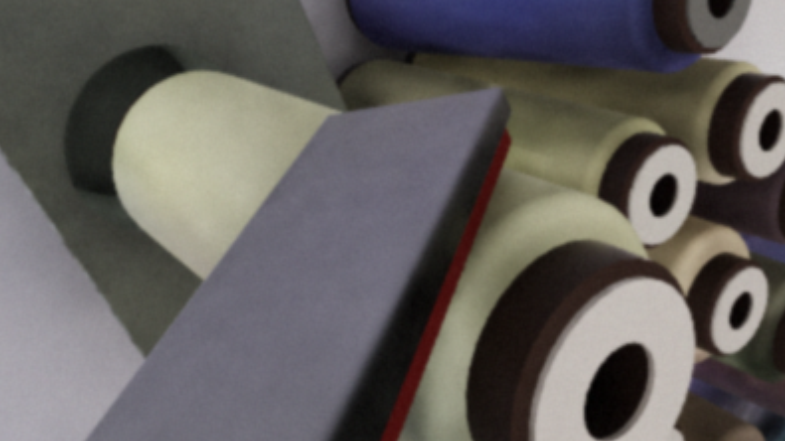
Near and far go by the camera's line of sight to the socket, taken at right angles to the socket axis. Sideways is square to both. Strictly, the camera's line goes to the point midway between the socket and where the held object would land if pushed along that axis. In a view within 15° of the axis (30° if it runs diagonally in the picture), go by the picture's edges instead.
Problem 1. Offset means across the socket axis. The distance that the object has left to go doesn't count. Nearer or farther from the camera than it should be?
farther

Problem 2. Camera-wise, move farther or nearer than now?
Nearer

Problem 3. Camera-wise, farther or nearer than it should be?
Farther
